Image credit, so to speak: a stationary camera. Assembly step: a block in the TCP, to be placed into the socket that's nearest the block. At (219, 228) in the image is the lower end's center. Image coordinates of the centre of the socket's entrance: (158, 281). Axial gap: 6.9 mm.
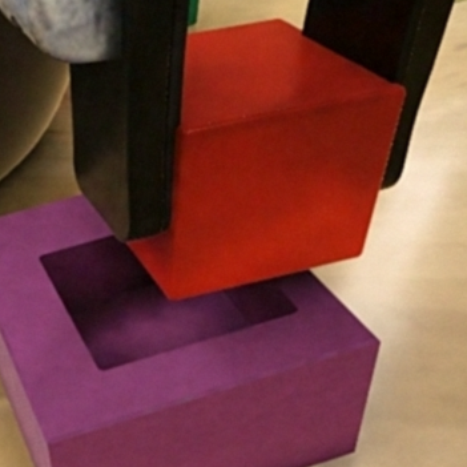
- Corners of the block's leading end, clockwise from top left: (92, 201), (258, 167), (364, 258), (169, 304)
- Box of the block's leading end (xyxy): [92, 167, 364, 304]
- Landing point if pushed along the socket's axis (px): (217, 261)
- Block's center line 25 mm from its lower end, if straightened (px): (225, 81)

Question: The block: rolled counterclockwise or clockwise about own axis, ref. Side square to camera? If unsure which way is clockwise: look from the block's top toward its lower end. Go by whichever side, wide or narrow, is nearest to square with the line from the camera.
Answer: Counterclockwise

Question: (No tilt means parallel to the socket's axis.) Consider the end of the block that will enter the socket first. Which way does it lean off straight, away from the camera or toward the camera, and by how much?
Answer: Toward the camera, 3°

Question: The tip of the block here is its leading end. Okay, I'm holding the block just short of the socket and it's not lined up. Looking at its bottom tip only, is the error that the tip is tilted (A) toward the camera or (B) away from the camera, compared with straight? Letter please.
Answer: A

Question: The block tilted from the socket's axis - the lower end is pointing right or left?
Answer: Left

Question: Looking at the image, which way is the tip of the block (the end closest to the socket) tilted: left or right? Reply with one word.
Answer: left

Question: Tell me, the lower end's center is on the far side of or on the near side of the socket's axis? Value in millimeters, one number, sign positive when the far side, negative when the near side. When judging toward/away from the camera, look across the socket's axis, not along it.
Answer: 5.3

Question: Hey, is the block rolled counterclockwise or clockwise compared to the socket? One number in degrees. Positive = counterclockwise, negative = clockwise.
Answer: 1

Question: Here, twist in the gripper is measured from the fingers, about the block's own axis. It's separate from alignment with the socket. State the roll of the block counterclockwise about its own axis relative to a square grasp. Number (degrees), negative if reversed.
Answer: 0
